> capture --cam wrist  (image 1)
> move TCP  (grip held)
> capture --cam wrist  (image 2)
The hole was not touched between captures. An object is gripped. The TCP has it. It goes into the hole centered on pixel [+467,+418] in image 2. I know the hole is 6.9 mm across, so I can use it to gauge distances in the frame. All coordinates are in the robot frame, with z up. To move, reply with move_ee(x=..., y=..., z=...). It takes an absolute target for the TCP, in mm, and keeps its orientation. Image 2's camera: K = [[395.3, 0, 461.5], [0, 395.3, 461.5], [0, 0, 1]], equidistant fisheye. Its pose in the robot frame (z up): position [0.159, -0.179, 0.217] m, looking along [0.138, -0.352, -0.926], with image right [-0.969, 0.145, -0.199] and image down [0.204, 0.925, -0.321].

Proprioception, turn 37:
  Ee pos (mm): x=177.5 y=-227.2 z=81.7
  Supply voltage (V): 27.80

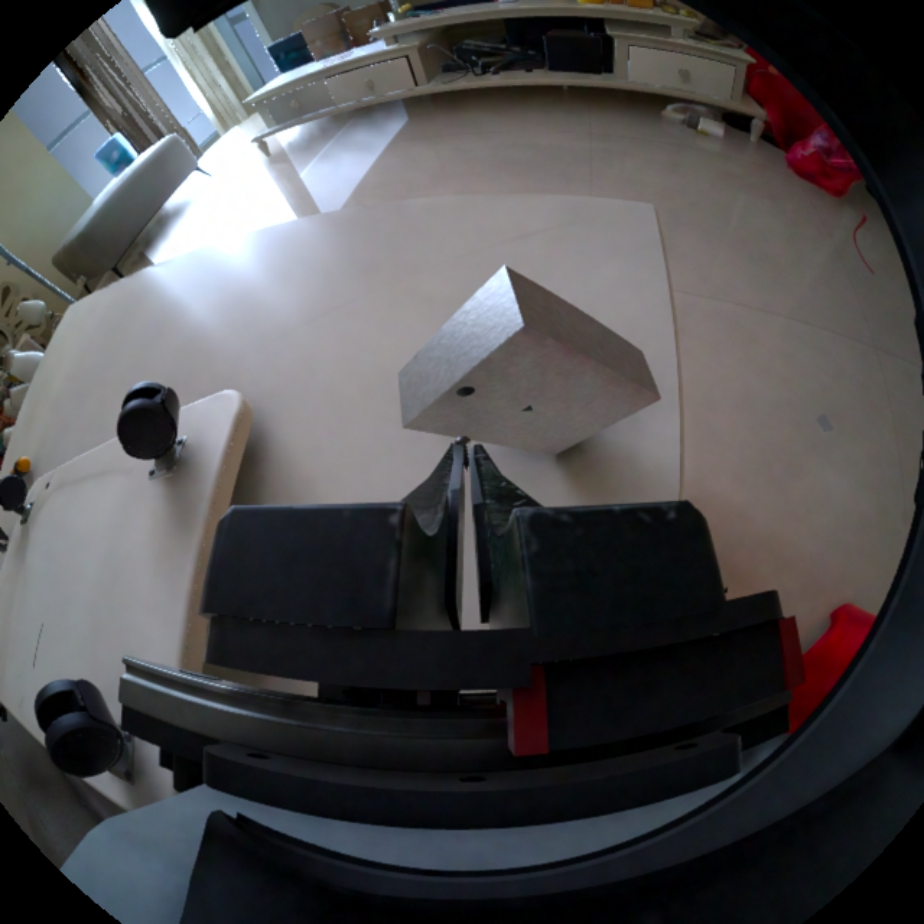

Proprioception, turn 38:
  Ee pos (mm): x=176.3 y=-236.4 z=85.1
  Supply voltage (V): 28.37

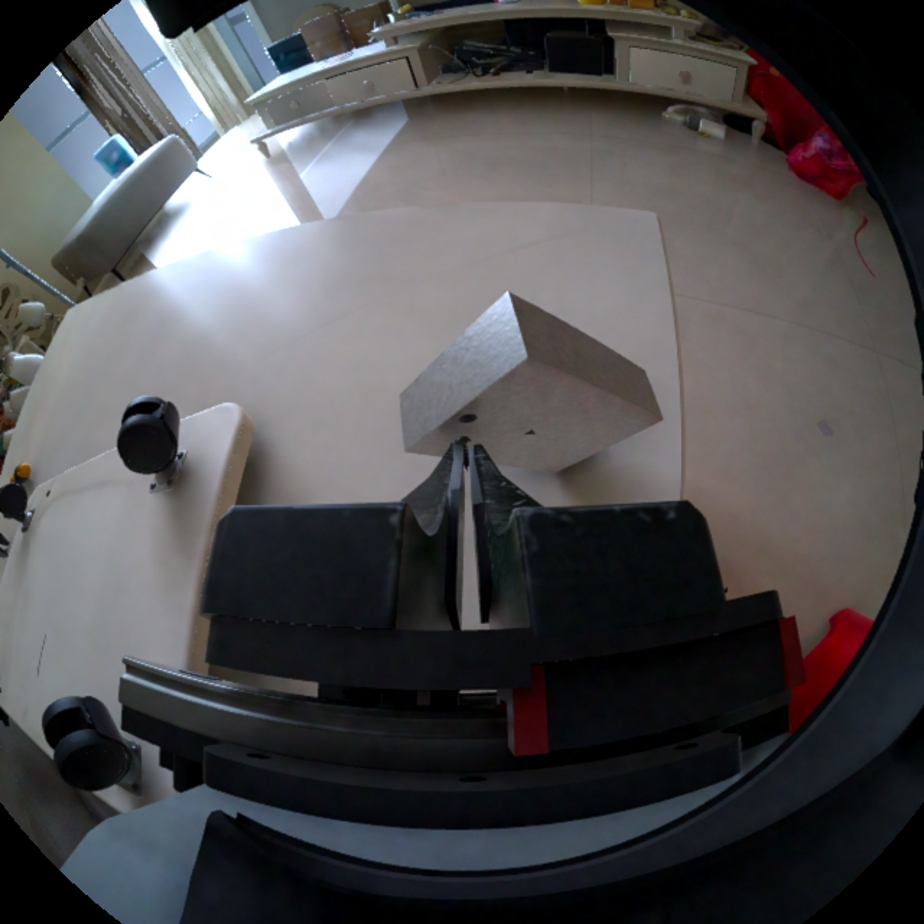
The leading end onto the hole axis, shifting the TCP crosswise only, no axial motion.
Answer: move_ee(x=172.0, y=-236.4, z=92.6)
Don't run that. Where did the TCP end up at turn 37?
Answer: x=177.5 y=-227.2 z=81.7
